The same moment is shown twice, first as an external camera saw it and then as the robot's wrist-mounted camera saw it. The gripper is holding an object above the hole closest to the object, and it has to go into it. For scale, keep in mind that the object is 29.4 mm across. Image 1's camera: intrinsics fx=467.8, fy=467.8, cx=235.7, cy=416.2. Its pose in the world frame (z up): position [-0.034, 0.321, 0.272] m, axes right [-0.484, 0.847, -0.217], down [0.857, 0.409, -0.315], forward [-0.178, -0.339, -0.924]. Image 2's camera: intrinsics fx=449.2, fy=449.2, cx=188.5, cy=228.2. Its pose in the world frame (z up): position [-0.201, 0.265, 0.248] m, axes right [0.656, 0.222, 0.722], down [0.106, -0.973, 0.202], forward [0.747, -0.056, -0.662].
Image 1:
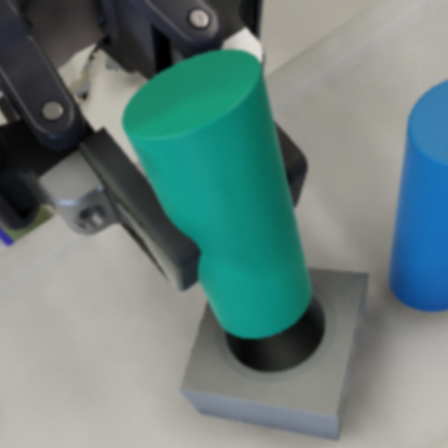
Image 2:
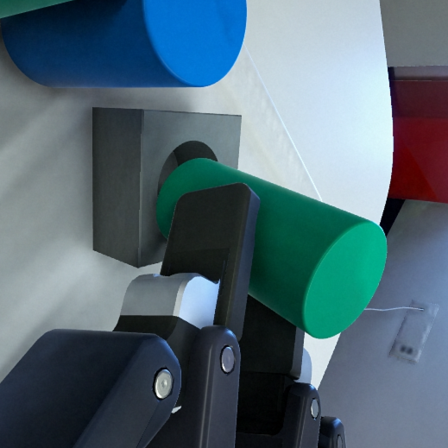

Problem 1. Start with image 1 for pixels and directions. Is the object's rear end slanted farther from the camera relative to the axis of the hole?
yes
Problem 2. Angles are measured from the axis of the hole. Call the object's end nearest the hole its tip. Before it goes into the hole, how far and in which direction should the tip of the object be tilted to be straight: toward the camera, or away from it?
12.2° away from the camera
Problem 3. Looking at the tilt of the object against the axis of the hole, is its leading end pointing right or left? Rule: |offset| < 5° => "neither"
neither
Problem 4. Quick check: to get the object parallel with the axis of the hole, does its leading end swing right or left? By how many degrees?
2.1° left
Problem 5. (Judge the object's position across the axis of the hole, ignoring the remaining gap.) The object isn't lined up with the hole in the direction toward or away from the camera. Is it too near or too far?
Too far
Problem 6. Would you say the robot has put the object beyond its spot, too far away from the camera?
Yes
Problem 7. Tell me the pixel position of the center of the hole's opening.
(274, 326)
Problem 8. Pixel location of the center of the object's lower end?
(262, 300)
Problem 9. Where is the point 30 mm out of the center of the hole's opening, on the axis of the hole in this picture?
(256, 266)
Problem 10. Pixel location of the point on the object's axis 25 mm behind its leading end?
(238, 232)
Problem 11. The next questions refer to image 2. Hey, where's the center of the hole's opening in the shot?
(191, 186)
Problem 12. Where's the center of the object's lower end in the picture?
(193, 202)
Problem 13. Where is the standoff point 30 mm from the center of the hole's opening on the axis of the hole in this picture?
(265, 201)
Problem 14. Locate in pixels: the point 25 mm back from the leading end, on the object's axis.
(246, 229)
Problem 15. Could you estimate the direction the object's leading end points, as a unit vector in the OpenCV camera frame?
[-0.58, -0.35, 0.73]
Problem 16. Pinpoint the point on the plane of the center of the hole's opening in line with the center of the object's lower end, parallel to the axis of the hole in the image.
(180, 199)
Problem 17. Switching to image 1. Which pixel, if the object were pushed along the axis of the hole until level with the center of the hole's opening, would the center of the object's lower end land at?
(266, 310)
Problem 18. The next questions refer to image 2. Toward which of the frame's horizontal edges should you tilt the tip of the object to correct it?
Toward the bottom edge
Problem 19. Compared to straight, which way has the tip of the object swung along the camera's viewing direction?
Away from the camera
